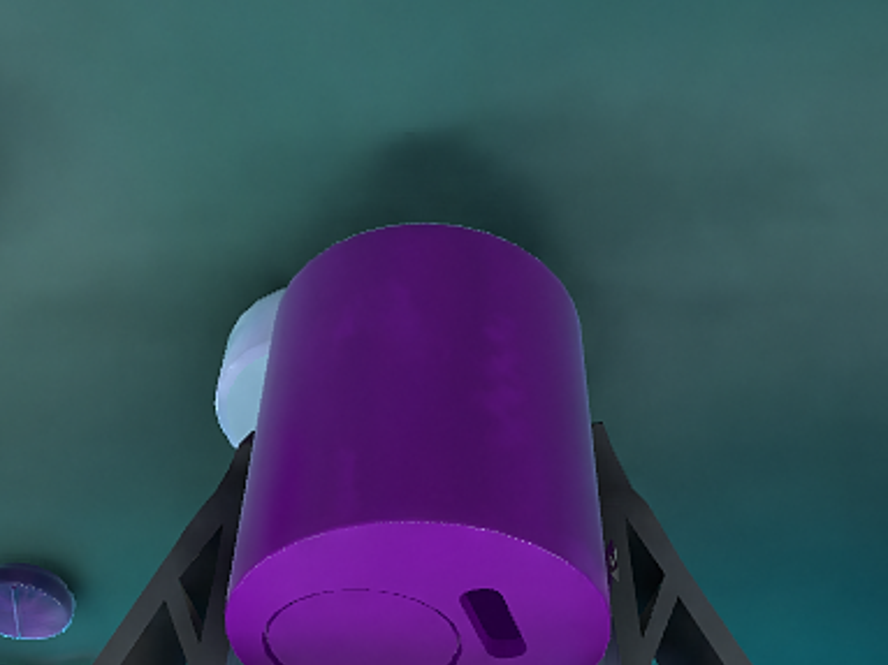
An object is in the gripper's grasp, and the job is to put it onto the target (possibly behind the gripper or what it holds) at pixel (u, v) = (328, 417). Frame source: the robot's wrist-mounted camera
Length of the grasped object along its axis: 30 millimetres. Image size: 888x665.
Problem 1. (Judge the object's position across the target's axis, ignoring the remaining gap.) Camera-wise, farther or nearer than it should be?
Nearer
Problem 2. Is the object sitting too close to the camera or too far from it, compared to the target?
Too close
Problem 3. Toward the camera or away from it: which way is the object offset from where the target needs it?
Toward
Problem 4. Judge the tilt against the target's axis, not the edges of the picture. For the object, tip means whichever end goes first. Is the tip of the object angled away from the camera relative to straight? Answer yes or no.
no
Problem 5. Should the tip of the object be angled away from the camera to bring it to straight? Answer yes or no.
yes
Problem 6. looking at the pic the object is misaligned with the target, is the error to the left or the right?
to the right
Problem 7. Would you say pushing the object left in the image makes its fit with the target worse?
No
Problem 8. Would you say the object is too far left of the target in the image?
No
